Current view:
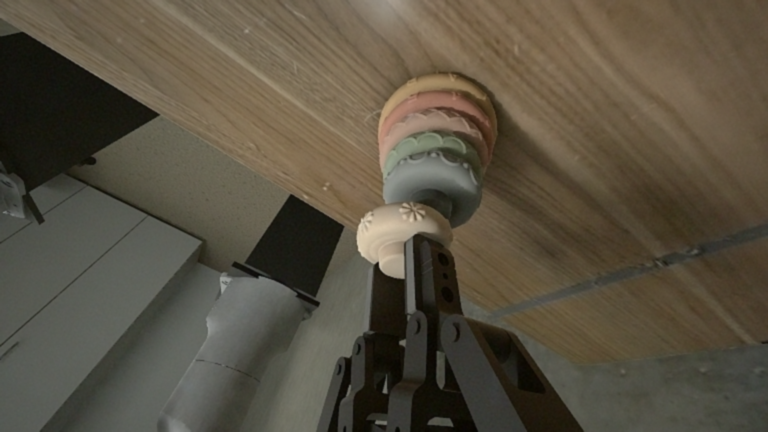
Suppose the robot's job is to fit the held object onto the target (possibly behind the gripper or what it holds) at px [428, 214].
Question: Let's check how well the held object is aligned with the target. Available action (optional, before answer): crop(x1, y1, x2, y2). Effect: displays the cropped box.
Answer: crop(350, 160, 480, 290)
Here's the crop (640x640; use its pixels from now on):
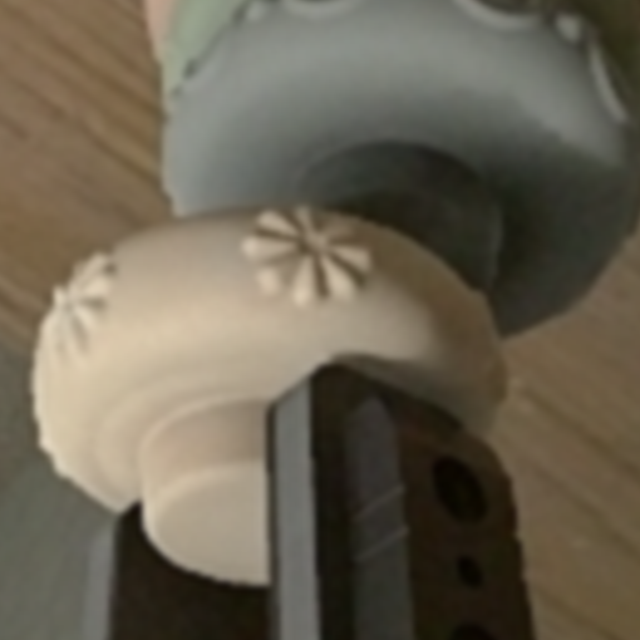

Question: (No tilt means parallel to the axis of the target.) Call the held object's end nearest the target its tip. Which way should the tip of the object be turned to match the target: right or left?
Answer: Right

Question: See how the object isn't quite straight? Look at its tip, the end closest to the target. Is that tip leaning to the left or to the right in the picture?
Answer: Left

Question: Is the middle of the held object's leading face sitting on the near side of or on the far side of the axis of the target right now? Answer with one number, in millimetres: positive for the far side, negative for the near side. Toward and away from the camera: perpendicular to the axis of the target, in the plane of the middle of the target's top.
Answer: 0.9

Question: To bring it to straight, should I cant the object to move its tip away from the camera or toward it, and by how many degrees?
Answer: Tip away from the camera, 6°

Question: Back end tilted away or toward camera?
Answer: away

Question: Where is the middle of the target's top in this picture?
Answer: [386, 270]

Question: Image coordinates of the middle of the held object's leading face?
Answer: [263, 329]

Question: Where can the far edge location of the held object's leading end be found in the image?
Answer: [249, 435]

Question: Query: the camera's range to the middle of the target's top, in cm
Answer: 16.5 cm

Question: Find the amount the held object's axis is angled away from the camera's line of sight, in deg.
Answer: 54°

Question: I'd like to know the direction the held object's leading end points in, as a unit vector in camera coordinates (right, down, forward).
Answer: [0.04, -0.78, 0.62]

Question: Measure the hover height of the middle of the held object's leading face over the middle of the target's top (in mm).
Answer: 12.1 mm

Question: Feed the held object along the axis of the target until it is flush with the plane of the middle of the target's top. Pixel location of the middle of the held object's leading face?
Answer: [278, 258]

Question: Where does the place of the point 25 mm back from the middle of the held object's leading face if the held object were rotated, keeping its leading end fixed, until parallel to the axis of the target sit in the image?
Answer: [227, 504]

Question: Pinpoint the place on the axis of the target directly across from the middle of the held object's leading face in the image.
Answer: [377, 343]
